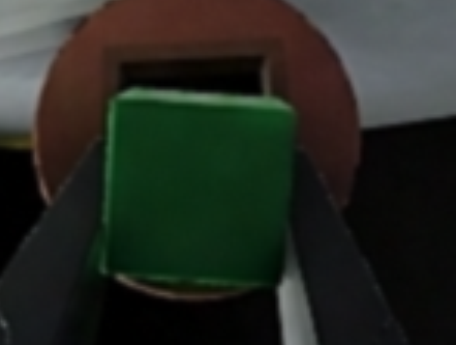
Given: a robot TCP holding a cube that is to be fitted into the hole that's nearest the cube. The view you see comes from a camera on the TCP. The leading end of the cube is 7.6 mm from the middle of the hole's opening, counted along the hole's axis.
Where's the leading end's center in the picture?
(200, 167)
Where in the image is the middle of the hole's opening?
(196, 132)
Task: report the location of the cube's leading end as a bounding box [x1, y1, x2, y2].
[121, 87, 280, 243]
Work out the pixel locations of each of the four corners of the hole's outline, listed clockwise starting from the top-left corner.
(118, 61), (268, 54), (278, 204), (122, 211)
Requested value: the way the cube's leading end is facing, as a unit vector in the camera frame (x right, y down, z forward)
[0.00, 0.07, 1.00]
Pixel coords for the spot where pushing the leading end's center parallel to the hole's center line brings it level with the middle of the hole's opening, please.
(200, 170)
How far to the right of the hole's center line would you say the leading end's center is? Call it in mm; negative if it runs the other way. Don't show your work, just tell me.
0.8
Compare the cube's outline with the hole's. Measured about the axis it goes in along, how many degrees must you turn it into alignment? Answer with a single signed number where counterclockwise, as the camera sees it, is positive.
+7 degrees
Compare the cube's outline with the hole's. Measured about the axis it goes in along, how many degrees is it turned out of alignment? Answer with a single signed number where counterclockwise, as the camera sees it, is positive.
-7 degrees
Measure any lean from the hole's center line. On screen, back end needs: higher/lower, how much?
Higher, 13°
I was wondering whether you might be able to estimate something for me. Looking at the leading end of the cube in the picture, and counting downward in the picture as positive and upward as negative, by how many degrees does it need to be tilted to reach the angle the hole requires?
+13°
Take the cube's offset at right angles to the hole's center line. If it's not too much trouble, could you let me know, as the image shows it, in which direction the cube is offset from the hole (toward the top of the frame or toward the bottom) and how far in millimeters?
Toward the bottom of the frame, 7.3 mm
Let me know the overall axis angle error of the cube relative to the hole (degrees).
14 degrees
